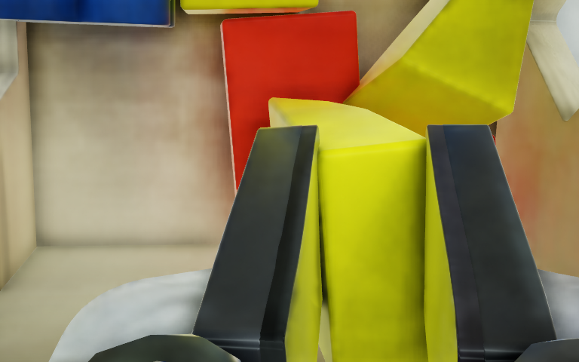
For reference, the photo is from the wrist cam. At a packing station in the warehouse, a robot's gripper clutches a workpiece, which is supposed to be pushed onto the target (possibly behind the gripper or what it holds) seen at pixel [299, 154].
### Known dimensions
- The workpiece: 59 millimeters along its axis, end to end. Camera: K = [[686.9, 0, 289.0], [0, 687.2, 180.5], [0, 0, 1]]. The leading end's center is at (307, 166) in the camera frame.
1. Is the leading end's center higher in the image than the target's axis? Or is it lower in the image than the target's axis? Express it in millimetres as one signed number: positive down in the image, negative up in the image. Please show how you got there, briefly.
Leading end at (307, 166), target at (299, 154)
Gap along the axis ≈ 11.7 mm
Pushed straight on, it lands at (300, 156)
Its miss has a component of 2.6 px down in the image
Scale that way ≈ 4.56 px/mm
Offset = 2.6 / 4.56 = 0.6 mm
=> 0.6
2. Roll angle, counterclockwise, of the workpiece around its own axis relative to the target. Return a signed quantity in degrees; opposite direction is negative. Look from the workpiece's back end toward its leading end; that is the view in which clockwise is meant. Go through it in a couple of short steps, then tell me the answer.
Across its leading end, its midline runs from (273, 170) to (340, 163)
Matched to the target, that would run from (273, 169) to (340, 163)
So it's rolled about 1° counterclockwise
=> 1
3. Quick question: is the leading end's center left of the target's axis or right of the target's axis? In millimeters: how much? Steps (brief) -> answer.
Leading end at (307, 166), target at (299, 154)
Gap along the axis ≈ 11.7 mm
Pushed straight on, it lands at (300, 156)
Its miss has a component of 0.9 px right
Scale that way ≈ 4.58 px/mm
Offset = 0.9 / 4.58 = 0.2 mm
=> Right, 0.2 mm
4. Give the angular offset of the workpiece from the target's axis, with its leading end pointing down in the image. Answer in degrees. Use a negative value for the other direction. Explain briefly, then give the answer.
Leading end at (307, 166)
50 mm back along its center line: (366, 240)
If it were straight, that would be at (360, 237)
The difference has a component of 3.6 px down in the image
At about 7.44 px/mm, that's 3.6 / 7.44 = 0.5 mm
Its back end leans asin(0.5 / 50) = 1° that way, so its leading end points up in the image
=> -1
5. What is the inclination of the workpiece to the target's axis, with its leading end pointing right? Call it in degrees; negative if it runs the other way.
-1
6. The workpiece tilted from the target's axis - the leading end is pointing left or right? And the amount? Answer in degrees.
Left, 1°
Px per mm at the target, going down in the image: 4.6
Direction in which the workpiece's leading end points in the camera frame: [-0.13, -0.21, 0.97]
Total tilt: 1°
